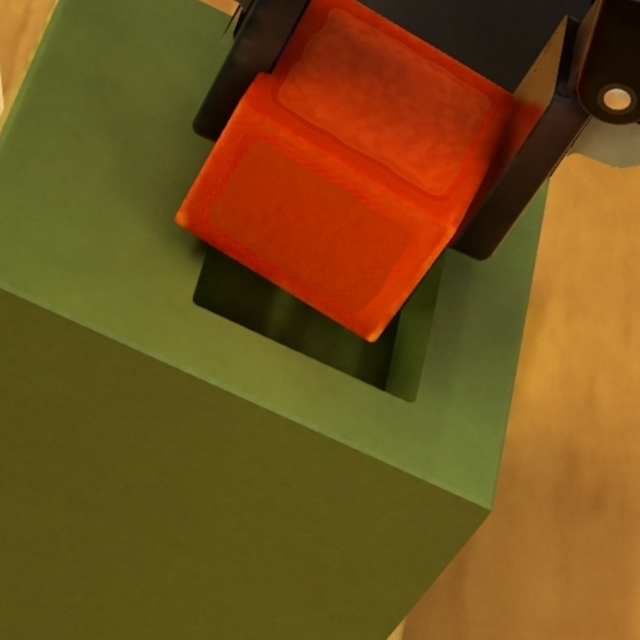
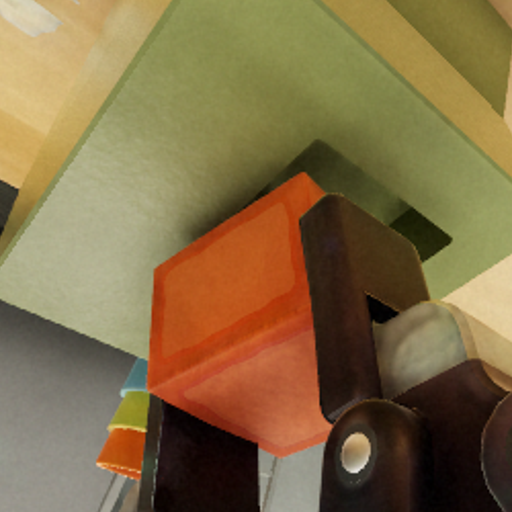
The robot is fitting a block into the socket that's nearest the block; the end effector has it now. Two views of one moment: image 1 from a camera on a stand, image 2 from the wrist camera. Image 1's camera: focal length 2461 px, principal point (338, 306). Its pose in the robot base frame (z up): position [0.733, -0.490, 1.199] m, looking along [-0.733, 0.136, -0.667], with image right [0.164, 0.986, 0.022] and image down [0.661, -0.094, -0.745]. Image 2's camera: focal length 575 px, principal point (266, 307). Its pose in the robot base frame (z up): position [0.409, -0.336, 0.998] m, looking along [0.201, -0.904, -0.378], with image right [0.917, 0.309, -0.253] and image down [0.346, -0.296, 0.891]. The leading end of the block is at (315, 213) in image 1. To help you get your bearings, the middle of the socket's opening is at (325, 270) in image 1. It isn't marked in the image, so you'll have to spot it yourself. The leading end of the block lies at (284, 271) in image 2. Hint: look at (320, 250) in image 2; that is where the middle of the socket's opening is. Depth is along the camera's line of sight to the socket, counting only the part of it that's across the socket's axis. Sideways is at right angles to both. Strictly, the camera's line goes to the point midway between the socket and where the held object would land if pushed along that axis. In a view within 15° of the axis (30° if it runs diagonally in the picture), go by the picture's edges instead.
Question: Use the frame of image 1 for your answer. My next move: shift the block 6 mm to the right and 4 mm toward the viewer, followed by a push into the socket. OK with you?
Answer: No. Swing the block's rear end 3° away from the viewer, pivoting on its leading end. Twist it 10° anticlockwise, as seen from its rear end. Then make that move, and push it straight in.
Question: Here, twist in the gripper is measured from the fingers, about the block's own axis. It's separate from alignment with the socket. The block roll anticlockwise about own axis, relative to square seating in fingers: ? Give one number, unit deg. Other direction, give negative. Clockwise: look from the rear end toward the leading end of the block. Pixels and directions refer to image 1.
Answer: -11
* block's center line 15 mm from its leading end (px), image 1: (352, 154)
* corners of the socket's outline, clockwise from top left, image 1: (240, 142), (449, 241), (414, 405), (189, 302)
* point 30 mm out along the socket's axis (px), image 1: (406, 148)
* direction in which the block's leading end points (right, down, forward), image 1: [-0.39, 0.59, 0.71]
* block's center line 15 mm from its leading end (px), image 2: (290, 331)
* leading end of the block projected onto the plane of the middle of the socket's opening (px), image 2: (283, 253)
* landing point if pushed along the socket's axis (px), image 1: (301, 234)
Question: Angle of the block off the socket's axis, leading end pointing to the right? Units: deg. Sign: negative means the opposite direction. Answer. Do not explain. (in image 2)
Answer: -1
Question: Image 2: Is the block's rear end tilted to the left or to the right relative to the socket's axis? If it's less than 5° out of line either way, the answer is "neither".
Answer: neither
